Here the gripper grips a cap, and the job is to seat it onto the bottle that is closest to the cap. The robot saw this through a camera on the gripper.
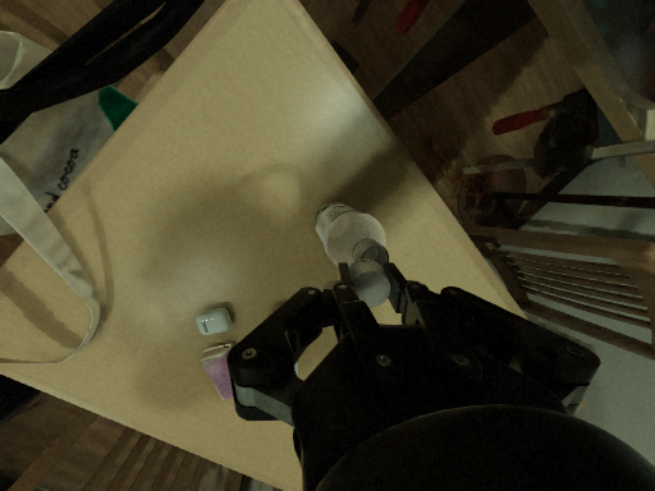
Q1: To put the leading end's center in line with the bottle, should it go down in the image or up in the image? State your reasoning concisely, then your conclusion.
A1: Leading end at (364, 277), bottle at (375, 260)
Gap along the axis ≈ 4.5 mm
Pushed straight on, it lands at (362, 275)
Its miss has a component of 14.0 px down in the image
Scale that way ≈ 1.12 px/mm
Offset = 14.0 / 1.12 = 12.5 mm
Answer: Up
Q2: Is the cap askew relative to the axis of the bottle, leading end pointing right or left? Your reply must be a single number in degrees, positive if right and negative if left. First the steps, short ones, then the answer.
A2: Leading end at (364, 277)
20 mm back along its center line: (369, 288)
If it were straight, that would be at (373, 288)
The difference has a component of 3.8 px left
At about 1.32 px/mm, that's 3.8 / 1.32 = 2.9 mm
Its tail end leans asin(2.9 / 20) = 8° that way, so its leading end points right
Answer: +8
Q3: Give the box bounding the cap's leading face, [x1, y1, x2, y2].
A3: [344, 258, 384, 295]
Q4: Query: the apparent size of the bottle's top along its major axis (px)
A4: 30 px
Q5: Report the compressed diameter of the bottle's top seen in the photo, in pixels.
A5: 27 px
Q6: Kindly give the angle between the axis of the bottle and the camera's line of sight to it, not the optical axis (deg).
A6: 29°
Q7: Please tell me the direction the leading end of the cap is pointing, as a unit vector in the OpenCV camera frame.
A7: [-0.01, -0.25, 0.97]
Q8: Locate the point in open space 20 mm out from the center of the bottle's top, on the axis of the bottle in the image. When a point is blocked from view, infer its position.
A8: (385, 269)
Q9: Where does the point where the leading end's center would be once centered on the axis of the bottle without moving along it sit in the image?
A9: (377, 262)
